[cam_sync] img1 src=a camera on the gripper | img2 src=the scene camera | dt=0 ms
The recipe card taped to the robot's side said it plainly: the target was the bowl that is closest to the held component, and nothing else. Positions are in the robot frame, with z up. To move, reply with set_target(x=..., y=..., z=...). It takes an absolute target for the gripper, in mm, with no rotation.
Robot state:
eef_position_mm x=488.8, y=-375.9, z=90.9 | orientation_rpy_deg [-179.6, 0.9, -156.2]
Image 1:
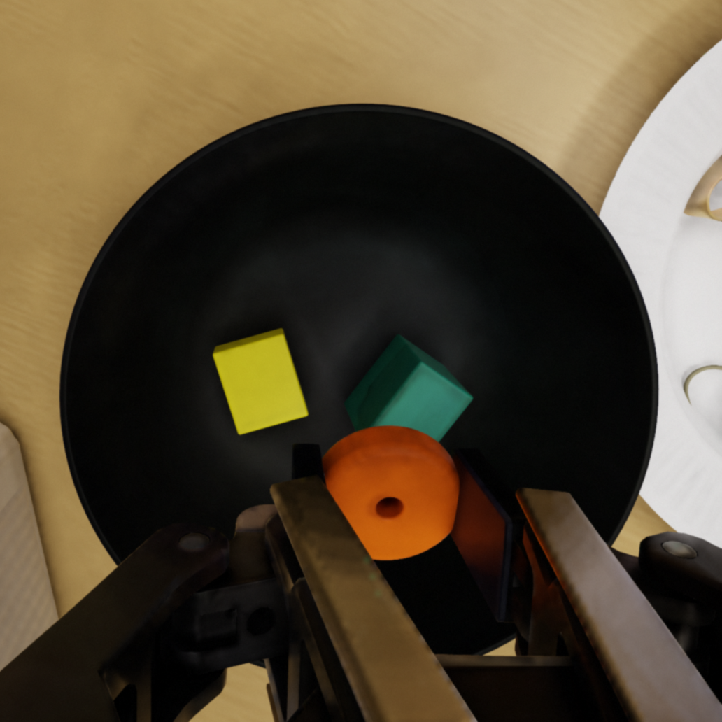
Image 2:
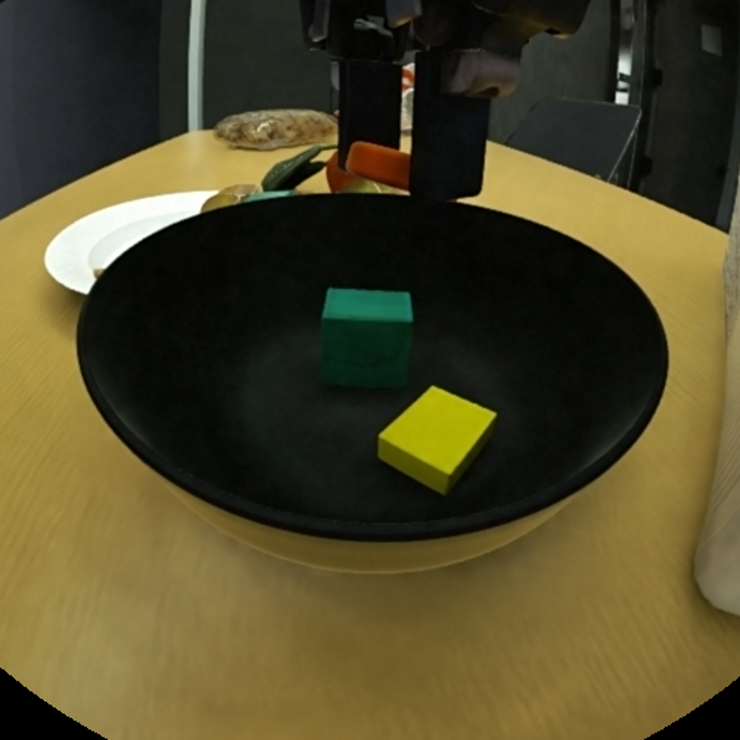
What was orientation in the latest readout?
[-179.6, 0.9, -156.2]
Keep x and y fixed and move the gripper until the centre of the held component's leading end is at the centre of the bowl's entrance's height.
set_target(x=488.8, y=-375.9, z=70.2)
